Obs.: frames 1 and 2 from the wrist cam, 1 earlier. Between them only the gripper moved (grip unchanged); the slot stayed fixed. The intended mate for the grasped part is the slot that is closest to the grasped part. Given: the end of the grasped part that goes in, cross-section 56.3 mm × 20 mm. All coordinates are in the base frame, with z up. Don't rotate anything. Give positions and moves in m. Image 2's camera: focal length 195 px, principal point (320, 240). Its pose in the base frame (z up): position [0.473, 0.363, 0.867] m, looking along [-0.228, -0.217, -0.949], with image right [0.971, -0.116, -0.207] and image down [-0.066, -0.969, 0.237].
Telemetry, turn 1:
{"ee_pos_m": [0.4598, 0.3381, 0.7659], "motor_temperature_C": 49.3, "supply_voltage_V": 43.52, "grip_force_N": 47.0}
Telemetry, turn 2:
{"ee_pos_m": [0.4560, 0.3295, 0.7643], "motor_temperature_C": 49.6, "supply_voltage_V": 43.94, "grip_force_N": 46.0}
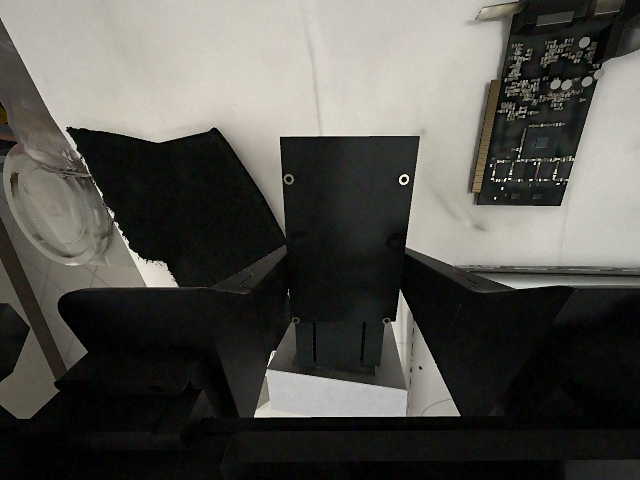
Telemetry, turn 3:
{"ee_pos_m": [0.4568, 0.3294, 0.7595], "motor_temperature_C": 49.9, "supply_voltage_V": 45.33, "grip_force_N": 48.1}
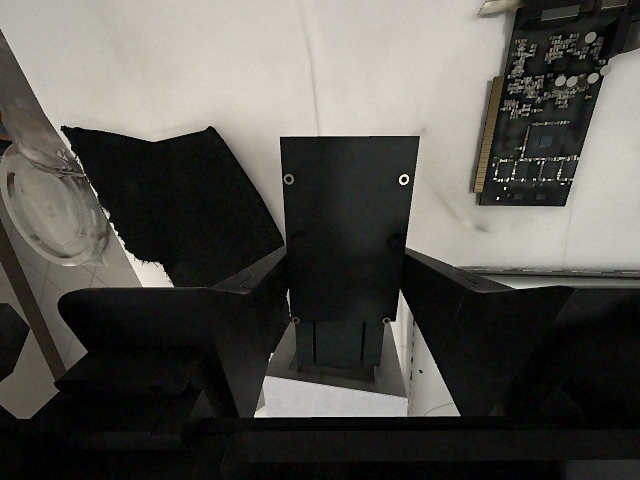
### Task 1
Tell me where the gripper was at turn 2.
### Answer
[0.4560, 0.3295, 0.7643]
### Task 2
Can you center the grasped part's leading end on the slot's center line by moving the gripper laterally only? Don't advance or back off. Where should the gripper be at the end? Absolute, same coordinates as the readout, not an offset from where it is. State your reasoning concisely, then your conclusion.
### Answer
Now at [0.4568, 0.3294, 0.7595]
Move by [-0.0027, 0.0002, 0.0052]
x: 0.4568 - 0.0027 = 0.4541
y: 0.3294 + 0.0002 = 0.3296
z: 0.7595 + 0.0052 = 0.7647
Answer: [0.4541, 0.3296, 0.7647]
